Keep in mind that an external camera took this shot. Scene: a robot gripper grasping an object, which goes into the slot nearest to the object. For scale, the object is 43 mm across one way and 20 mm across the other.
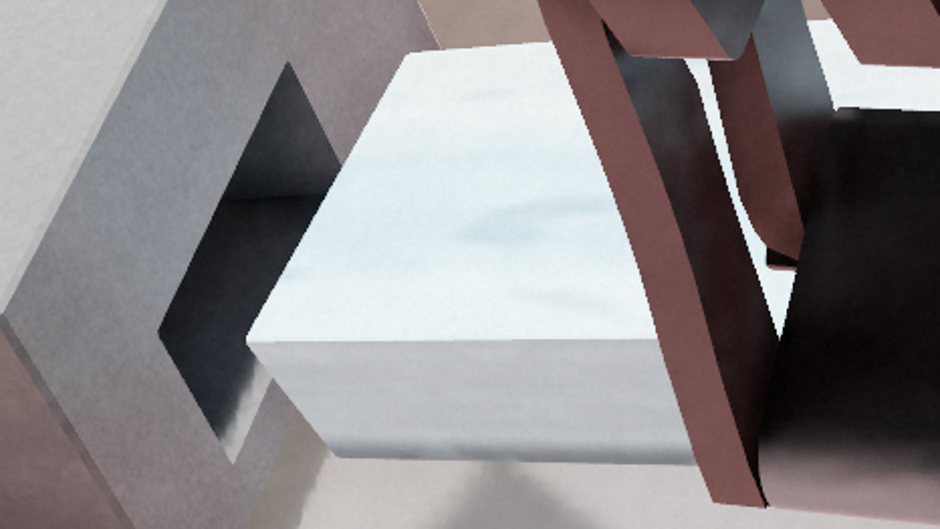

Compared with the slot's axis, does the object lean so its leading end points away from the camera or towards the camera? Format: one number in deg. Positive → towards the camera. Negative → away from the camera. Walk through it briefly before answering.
If it were straight, the object would be seen about 62° from end-on
It's seen about 50° from end-on
Its tail end leans 62 - 50 = 12° towards the camera, so its leading end points away from the camera
Answer: -12
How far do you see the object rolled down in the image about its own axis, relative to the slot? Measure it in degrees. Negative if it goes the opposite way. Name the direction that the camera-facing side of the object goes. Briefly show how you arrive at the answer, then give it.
Across its leading end, its midline runs from (288,402) to (448,112)
Matched to the slot, that would run from (283,394) to (453,120)
So it's rolled about 3° down in the image
Answer: 3
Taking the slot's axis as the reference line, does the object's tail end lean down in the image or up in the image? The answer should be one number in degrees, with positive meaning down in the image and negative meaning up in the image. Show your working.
Leading end at (371,252)
30 mm back along its center line: (589,246)
If it were straight, that would be at (618,238)
The difference has a component of 6.0 px down in the image
At about 9.43 px/mm, that's 6.0 / 9.43 = 0.6 mm
Its tail end leans asin(0.6 / 30) = 1° that way, so its leading end points up in the image
Answer: 1
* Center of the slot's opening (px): (261,258)
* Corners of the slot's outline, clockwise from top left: (287,58), (354,191), (233,465), (156,332)
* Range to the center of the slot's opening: 36.5 cm
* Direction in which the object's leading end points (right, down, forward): [-0.79, 0.01, 0.62]
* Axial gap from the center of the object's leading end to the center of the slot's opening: 14.4 mm
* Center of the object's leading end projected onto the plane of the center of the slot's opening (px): (258,259)
